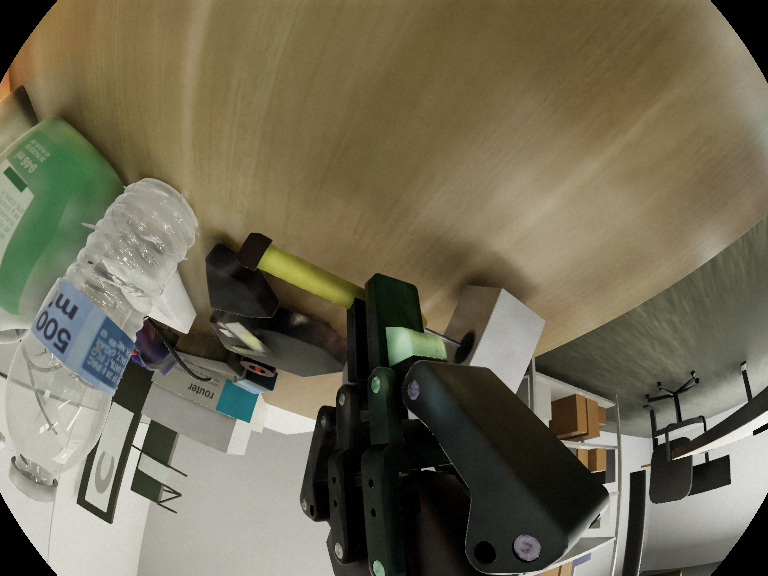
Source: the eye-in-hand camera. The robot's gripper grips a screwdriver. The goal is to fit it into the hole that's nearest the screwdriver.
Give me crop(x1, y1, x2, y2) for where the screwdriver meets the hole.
crop(400, 300, 500, 400)
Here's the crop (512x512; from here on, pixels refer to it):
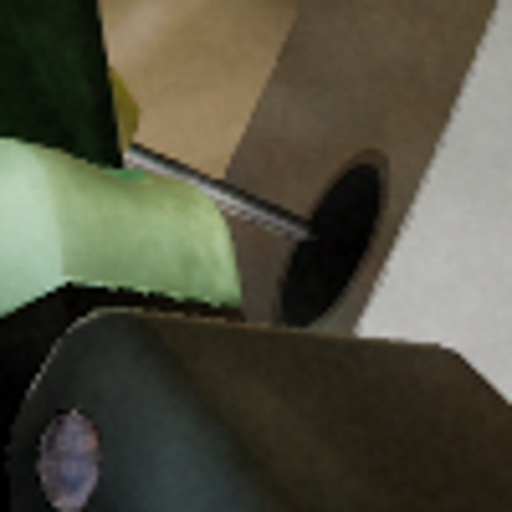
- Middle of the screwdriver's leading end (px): (316, 236)
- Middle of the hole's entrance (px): (331, 246)
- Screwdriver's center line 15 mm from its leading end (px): (213, 191)
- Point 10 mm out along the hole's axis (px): (262, 211)
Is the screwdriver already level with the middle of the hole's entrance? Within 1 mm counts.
Yes
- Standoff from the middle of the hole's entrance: 0.1 mm
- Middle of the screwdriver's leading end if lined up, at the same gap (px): (330, 245)
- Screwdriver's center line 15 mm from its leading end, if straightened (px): (212, 183)
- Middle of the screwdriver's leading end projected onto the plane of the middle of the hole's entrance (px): (317, 237)
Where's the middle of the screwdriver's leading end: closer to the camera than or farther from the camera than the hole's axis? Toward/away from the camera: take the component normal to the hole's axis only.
Farther
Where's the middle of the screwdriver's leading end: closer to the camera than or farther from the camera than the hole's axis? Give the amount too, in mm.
2.6 mm farther
